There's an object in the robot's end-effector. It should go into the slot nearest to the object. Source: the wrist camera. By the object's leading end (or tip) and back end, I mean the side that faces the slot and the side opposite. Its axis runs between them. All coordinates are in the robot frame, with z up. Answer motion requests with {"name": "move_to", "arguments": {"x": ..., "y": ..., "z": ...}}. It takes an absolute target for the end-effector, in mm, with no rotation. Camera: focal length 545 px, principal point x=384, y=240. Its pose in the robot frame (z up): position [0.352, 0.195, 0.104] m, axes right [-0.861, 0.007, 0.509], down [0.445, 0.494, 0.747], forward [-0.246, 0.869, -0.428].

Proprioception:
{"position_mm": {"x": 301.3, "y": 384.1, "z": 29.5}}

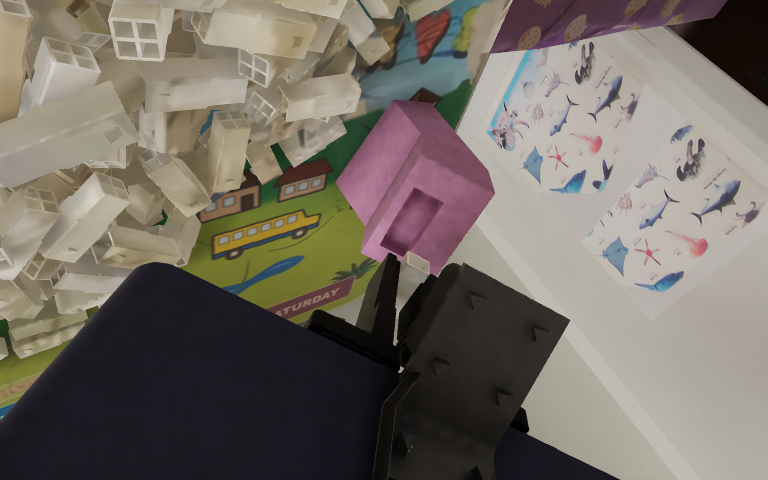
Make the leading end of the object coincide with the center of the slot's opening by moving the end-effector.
{"name": "move_to", "arguments": {"x": 285.2, "y": 382.8, "z": 10.1}}
